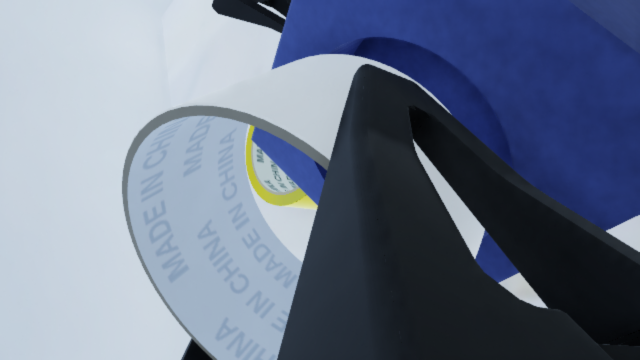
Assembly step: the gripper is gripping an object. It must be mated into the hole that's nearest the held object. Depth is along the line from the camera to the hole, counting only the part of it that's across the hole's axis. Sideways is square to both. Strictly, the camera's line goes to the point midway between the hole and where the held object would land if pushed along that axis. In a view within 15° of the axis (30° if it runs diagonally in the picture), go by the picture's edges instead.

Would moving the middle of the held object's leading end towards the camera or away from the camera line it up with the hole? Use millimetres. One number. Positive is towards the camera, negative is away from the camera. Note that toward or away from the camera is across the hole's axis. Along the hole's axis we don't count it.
-5
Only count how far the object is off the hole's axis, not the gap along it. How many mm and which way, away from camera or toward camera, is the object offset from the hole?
5 mm toward the camera.
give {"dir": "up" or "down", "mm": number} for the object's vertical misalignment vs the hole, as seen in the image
{"dir": "up", "mm": 1}
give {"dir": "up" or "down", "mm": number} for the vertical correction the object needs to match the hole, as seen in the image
{"dir": "down", "mm": 1}
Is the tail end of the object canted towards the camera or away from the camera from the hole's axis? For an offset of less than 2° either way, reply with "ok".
Towards
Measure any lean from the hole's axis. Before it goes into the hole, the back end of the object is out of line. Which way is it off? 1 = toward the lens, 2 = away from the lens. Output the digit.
1
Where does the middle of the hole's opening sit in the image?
(390,155)
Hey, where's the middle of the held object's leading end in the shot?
(344,191)
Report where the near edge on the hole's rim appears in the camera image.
(474,84)
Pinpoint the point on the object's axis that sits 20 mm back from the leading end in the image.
(310,225)
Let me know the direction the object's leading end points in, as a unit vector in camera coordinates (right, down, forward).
[0.50, -0.43, 0.75]
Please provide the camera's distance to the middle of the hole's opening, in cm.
14.6 cm
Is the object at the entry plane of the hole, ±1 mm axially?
No
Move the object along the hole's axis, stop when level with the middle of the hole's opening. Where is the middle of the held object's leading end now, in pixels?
(396,146)
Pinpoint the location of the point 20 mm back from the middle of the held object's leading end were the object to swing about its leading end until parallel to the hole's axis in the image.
(300,229)
